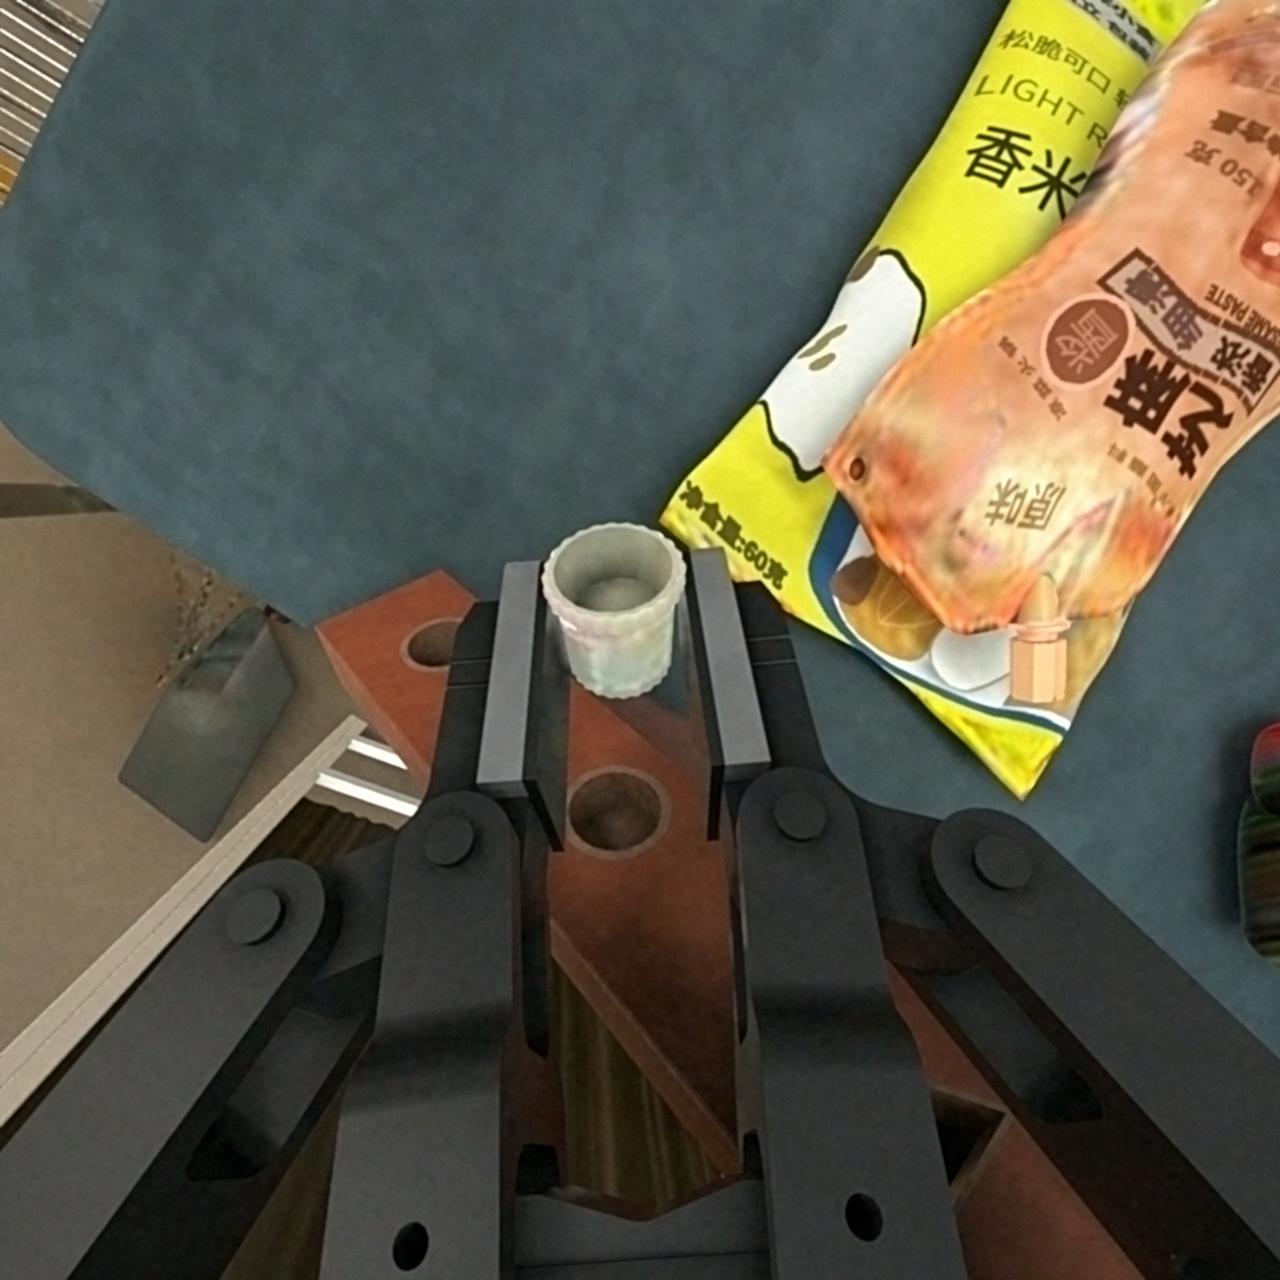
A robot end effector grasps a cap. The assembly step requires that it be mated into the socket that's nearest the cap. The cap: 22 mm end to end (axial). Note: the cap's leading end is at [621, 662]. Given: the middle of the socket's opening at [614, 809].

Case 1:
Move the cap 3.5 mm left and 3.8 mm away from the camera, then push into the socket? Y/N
No. That move goes the wrong way. Swing the cap's back end 2.1° right and 10.0° away from the camera, pivoting on its leading end. Shift the cap 3.5 mm left and 3.8 mm towards the camera. Then slide it straight in.
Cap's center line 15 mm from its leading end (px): [612, 600]
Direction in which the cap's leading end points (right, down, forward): [0.06, 0.63, 0.77]
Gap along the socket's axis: 34.9 mm
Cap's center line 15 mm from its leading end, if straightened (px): [615, 588]
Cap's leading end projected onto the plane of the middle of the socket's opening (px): [631, 791]
